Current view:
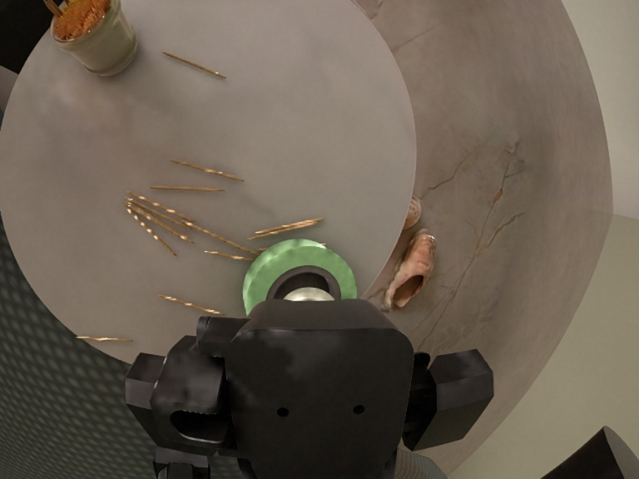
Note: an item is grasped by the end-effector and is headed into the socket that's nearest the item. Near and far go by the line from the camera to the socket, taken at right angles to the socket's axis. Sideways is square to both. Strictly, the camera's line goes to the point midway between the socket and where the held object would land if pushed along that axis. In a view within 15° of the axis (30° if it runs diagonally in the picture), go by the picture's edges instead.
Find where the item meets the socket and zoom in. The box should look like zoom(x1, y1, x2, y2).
zoom(250, 240, 380, 370)
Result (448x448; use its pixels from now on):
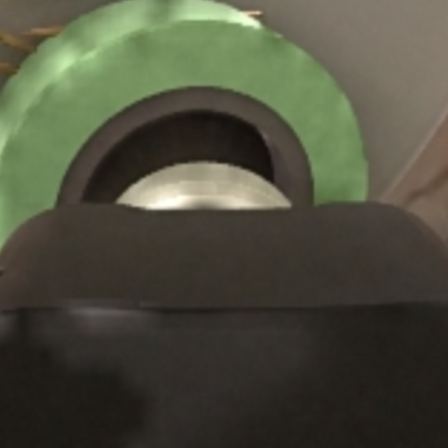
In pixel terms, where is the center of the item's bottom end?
[202, 257]
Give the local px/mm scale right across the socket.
4.4
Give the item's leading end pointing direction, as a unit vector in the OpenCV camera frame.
[-0.06, -0.25, 0.97]
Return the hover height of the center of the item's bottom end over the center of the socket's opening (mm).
10.2 mm
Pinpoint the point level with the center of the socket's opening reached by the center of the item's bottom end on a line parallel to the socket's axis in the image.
[188, 237]
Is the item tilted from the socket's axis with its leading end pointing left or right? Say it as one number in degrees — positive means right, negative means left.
15
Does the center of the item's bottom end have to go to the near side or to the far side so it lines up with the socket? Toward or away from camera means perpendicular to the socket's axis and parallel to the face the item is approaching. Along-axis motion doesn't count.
near side
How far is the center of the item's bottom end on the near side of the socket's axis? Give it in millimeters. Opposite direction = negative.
-4.5
